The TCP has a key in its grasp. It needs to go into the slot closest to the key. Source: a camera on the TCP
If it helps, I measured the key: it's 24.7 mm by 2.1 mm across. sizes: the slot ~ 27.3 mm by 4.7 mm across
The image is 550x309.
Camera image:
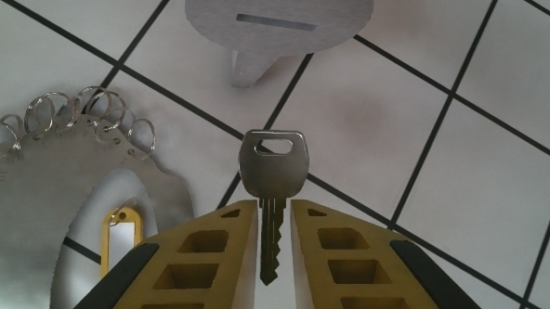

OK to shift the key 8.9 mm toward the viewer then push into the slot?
Not yet. Tilt the key's back end 5° toward the viewer, pivoting on its leading end. Roll it 9° clockwise, as seen from its back end. Then make that move, and guide it straight in.
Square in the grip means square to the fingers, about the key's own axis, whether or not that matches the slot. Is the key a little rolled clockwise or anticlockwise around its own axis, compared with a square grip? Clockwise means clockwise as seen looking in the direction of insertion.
clockwise
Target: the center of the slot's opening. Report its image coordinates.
[277, 22]
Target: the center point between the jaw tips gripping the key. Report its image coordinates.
[272, 210]
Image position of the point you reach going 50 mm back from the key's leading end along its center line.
[270, 278]
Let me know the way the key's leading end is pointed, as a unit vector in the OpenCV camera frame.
[0.03, -1.00, 0.06]
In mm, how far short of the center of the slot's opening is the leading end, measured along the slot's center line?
35.0 mm
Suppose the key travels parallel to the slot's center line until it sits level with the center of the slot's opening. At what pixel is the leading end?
[276, 35]
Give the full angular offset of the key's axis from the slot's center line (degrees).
5°
